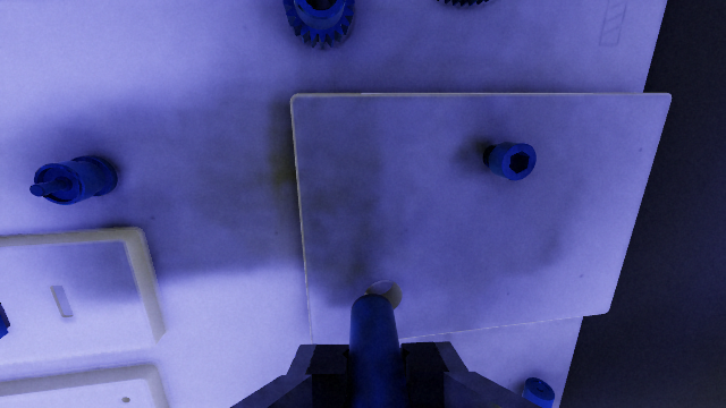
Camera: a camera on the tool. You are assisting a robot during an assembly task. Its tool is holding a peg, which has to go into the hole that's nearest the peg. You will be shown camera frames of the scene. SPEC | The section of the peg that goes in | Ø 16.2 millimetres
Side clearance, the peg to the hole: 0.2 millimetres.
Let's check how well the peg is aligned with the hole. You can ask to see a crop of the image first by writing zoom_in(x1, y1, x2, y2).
zoom_in(250, 178, 480, 408)
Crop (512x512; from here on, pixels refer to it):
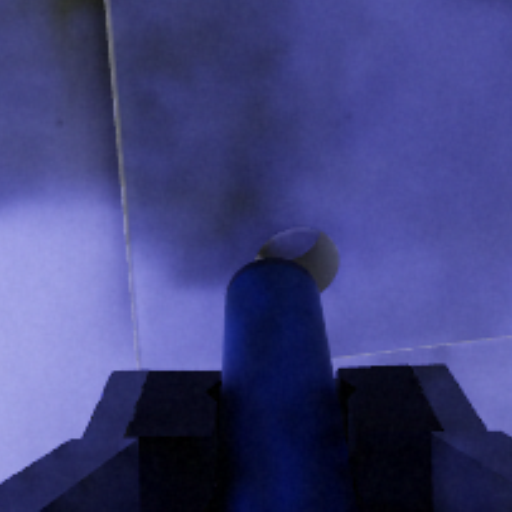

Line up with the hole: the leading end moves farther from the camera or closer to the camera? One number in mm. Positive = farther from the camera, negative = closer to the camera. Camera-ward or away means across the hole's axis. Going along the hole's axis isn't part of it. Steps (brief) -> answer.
Leading end at [272, 296], hole at [297, 266]
Gap along the axis ≈ 12.2 mm
Pushed straight in, it lands at [261, 254]
Its miss has a component of 22.5 px closer to the camera
Scale that way ≈ 4.39 px/mm
Offset = 22.5 / 4.39 = 5.1 mm
=> +5.1

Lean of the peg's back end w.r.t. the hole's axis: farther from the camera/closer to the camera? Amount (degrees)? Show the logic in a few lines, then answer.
If it were straight, the peg would be seen about 40° from end-on
It's seen about 38° from end-on
Its back end leans 40 - 38 = 2° closer to the camera, so its leading end points farther from the camera
=> Closer, 2°

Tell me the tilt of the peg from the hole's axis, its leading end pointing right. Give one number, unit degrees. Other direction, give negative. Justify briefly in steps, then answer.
Leading end at [272, 296]
30 mm back along its center line: [280, 455]
If it were straight, that would be at [314, 454]
The difference has a component of 32.4 px left
At about 8.05 px/mm, that's 32.4 / 8.05 = 4.0 mm
Its back end leans asin(4.0 / 30) = 8° that way, so its leading end points right
=> +8

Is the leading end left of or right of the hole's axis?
Left
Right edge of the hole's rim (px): [338, 252]
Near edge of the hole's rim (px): [286, 230]
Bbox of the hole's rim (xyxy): [254, 228, 339, 302]
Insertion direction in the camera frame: [-0.14, -0.29, 0.95]
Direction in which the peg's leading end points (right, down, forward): [0.00, -0.29, 0.96]
